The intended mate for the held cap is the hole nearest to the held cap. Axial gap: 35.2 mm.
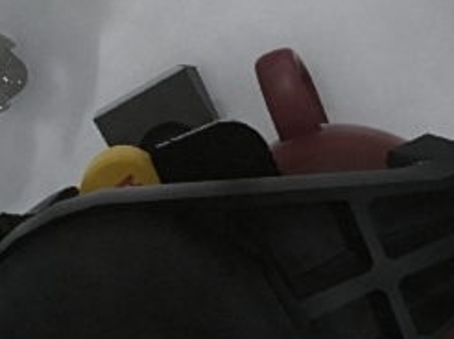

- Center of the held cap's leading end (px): [123, 186]
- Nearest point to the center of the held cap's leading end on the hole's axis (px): [180, 180]
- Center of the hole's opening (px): [172, 156]
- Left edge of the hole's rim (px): [137, 161]
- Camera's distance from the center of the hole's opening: 20.3 cm
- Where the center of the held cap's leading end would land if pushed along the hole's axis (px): [124, 160]
